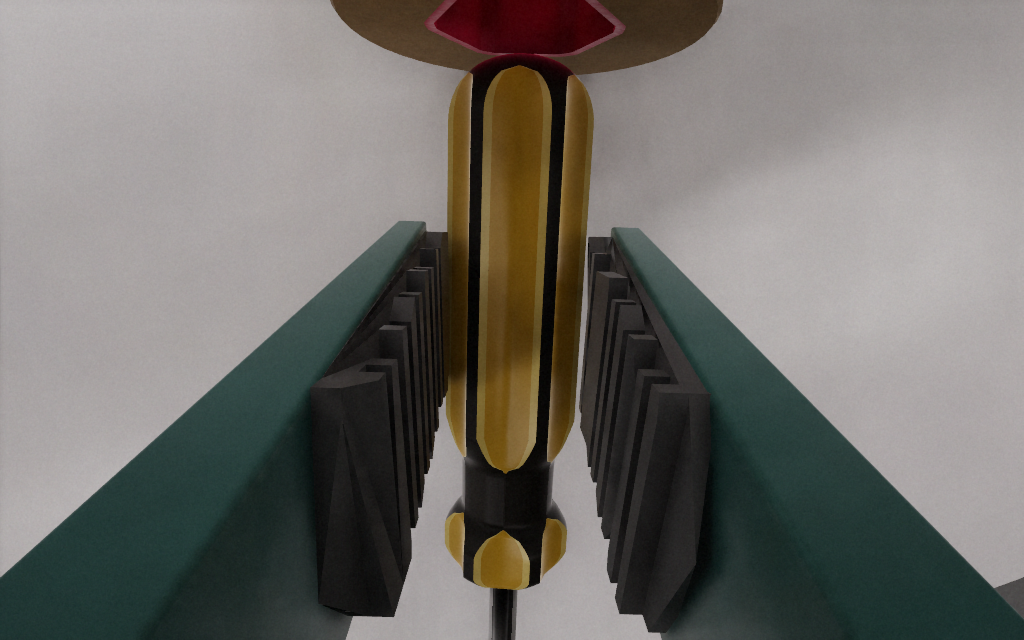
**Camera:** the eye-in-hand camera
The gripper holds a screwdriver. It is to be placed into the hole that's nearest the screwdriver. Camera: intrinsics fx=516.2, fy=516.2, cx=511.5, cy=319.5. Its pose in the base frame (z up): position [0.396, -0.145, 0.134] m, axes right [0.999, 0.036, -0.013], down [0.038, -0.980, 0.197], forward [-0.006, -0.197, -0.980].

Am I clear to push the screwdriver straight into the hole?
No. Shift the screwdriver 2 mm closer to the camera. Then push it straight in.
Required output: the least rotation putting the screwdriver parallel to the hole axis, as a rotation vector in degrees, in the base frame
[-1, 0, 0]
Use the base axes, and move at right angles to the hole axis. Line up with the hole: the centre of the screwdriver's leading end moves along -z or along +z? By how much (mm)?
2 mm +z
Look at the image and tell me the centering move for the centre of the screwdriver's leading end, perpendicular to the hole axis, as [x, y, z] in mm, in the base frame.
[0.0, 0.0, 2.1]
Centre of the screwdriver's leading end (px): [523, 57]
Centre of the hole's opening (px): [524, 27]
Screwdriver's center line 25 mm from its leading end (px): [516, 238]
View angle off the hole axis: 72°
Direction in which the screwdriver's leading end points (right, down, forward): [0.03, -0.98, -0.22]
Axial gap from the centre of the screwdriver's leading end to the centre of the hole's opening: 3 mm
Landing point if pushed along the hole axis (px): [524, 33]
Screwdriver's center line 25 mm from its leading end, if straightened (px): [516, 238]
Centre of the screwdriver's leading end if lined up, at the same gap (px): [523, 53]
